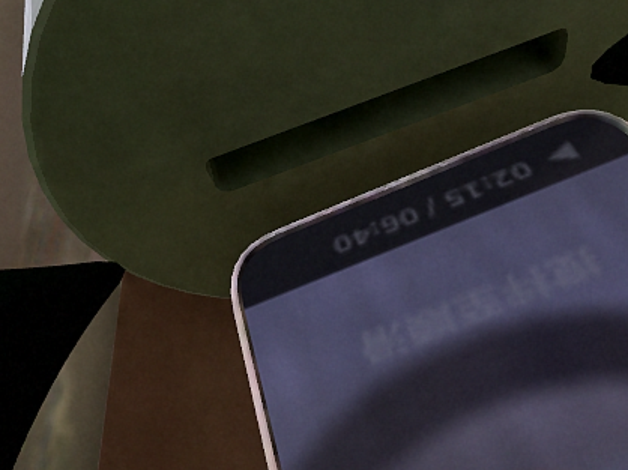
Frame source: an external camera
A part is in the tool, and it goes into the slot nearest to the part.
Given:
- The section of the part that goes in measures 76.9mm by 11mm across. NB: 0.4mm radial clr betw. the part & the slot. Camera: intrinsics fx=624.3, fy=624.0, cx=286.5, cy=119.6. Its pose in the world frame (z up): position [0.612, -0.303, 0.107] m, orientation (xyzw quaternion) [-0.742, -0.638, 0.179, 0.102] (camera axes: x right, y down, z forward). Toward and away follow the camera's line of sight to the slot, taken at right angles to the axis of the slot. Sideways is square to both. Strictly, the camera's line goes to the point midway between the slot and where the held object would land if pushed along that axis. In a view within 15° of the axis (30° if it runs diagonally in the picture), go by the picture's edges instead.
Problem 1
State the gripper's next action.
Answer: Roll the part 5° clockwise, as seen from its back end. Shift the part 0.0027 m to the right and 0.0017 m toward the viewer. Then push it straight in.
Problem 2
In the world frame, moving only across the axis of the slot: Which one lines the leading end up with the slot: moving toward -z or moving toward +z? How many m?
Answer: +z, 0.0021 m
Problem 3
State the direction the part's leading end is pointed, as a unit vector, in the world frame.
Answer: [-0.93, -0.19, -0.31]
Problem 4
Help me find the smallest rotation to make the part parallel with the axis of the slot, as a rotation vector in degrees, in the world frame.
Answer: [0, -2, 1]
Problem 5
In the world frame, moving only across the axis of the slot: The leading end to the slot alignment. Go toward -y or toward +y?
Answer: +y
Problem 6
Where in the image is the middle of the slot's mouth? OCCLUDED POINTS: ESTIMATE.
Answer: (389, 112)
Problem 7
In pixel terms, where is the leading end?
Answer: (413, 184)
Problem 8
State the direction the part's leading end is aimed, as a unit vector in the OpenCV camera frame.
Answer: [-0.26, -0.70, 0.66]
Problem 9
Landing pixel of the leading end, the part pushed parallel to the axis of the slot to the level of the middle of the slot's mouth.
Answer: (380, 123)
